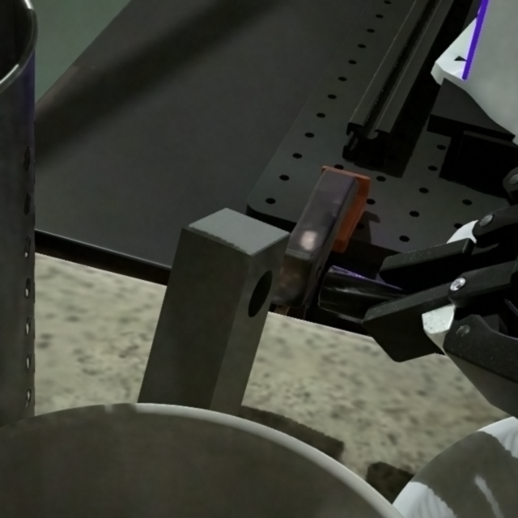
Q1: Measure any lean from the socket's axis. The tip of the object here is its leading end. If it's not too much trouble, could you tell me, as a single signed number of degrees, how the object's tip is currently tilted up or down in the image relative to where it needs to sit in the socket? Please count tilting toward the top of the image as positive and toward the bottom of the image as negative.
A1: -3°

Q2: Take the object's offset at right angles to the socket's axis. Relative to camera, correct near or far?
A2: Near

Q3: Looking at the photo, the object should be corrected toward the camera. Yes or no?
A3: Yes

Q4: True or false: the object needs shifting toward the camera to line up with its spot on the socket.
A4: True

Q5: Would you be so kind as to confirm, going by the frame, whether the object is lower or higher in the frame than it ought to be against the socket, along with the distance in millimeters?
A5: Higher, 11 mm

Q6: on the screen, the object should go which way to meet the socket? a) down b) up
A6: a

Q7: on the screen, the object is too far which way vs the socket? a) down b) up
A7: b

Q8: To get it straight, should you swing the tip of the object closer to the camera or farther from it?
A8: farther

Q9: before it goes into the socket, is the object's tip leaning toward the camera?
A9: yes
